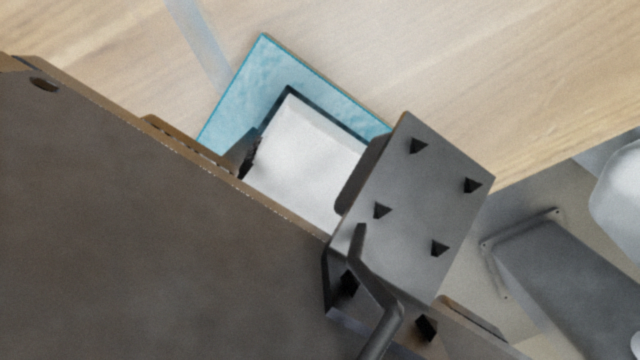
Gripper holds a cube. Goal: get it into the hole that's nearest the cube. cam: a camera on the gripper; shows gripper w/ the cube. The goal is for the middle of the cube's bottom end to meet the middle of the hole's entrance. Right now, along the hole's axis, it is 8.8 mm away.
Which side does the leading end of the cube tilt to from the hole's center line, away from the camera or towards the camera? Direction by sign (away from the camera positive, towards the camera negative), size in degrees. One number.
+4.4
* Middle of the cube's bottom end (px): x=305, y=170
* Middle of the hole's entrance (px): x=303, y=165
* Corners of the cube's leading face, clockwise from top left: x=289, y=92, x=381, y=155, x=319, y=239, x=229, y=185
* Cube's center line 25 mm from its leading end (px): x=306, y=183
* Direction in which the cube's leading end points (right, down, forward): [-0.07, -0.30, 0.95]
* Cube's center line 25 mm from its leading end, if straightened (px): x=305, y=187
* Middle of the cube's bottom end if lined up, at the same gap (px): x=303, y=170
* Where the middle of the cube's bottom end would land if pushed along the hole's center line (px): x=305, y=165
